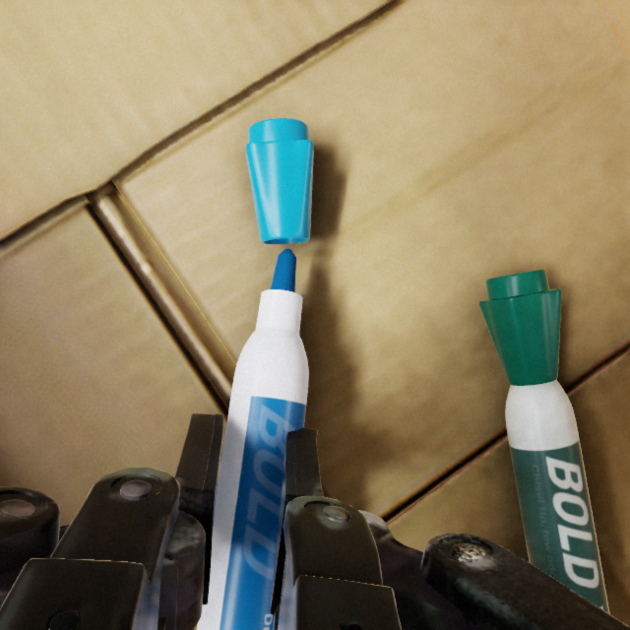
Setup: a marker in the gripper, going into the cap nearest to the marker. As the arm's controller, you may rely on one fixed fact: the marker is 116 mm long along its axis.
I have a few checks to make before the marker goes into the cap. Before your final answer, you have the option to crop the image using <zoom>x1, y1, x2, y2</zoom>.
<zoom>220, 190, 410, 380</zoom>
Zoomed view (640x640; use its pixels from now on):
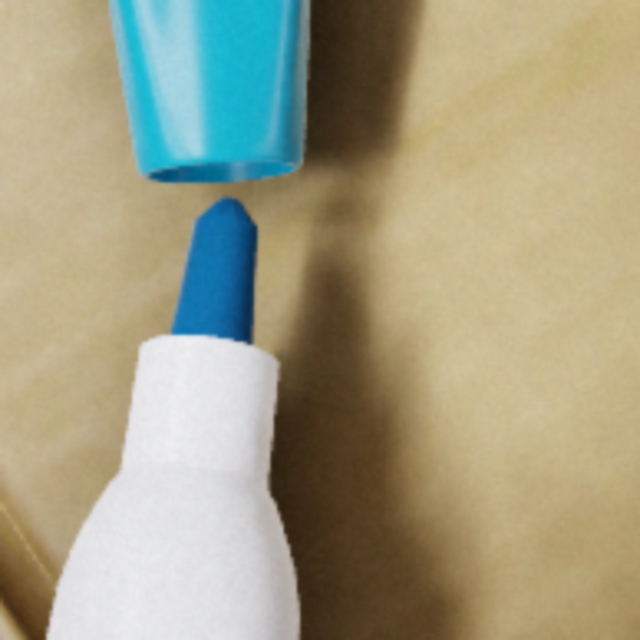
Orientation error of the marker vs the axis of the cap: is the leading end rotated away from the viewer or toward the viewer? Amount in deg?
away, 15 deg
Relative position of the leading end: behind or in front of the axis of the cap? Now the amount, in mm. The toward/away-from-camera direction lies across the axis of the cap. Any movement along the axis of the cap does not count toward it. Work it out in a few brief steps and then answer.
Leading end at (229, 201), cap at (221, 172)
Gap along the axis ≈ 2.5 mm
Pushed straight in, it lands at (227, 166)
Its miss has a component of 5.1 px toward the viewer
Scale that way ≈ 1.76 px/mm
Offset = 5.1 / 1.76 = 2.9 mm
=> in front, 2.9 mm
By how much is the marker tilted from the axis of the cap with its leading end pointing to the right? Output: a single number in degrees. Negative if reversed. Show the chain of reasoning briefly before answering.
Leading end at (229, 201)
20 mm back along its center line: (196, 465)
If it were straight, that would be at (247, 474)
The difference has a component of 49.5 px to the left
At about 13.88 px/mm, that's 49.5 / 13.88 = 3.6 mm
Its back end leans asin(3.6 / 20) = 10° that way, so its leading end points to the right
=> 10
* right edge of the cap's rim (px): (294, 168)
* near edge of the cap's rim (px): (220, 162)
